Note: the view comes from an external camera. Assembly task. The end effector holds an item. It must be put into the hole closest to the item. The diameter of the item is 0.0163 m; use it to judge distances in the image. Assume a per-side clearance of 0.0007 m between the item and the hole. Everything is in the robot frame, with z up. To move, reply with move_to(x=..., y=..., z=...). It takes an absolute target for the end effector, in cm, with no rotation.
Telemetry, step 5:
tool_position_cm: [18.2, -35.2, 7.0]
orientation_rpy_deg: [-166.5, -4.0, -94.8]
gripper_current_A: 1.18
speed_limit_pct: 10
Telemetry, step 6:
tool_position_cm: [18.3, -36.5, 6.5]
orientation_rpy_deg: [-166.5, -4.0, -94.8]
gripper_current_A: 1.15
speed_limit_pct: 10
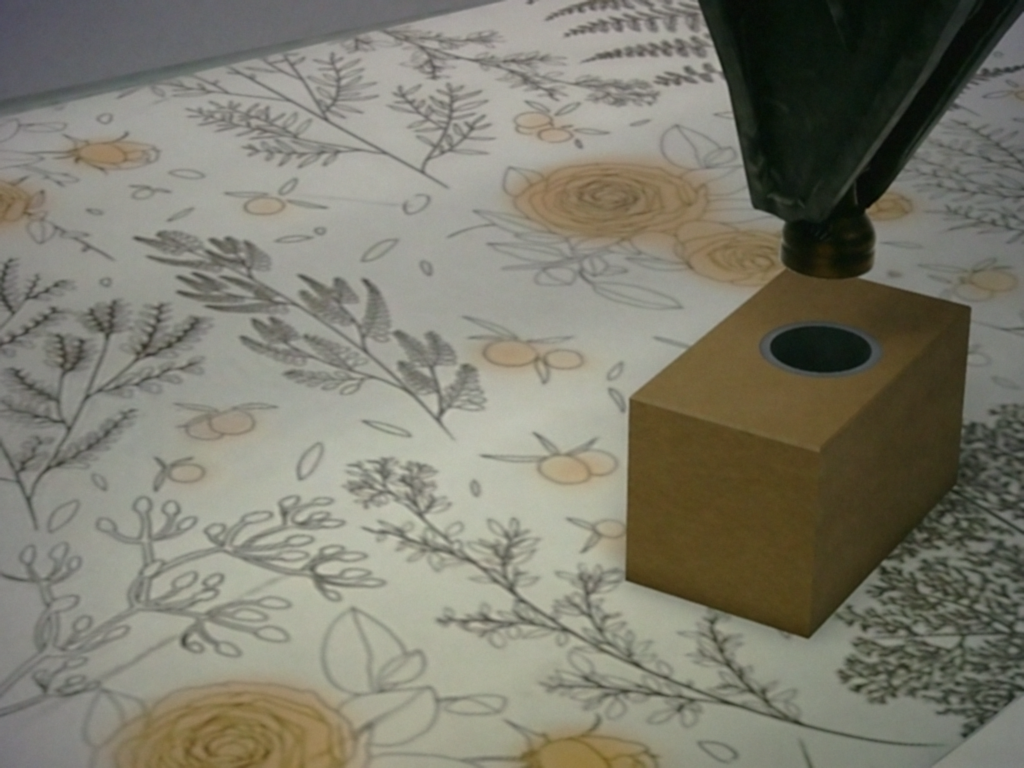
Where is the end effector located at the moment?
[18.3, -36.5, 6.5]
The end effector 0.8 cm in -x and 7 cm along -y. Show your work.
Now at [18.3, -36.5, 6.5]
Move by [-0.8, -7.0, 0.0]
x: 18.3 - 0.8 = 17.5
y: -36.5 - 7.0 = -43.5
z: 6.5 + 0.0 = 6.5
Answer: move_to(x=17.5, y=-43.5, z=6.5)
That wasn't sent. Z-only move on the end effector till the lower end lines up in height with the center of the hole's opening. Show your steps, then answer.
Now at [18.3, -36.5, 6.5]
Move by [0.0, 0.0, -1.7]
x: 18.3 + 0.0 = 18.3
y: -36.5 + 0.0 = -36.5
z: 6.5 - 1.7 = 4.8
Answer: move_to(x=18.3, y=-36.5, z=4.8)
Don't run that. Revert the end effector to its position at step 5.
move_to(x=18.2, y=-35.2, z=7.0)
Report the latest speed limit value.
10%
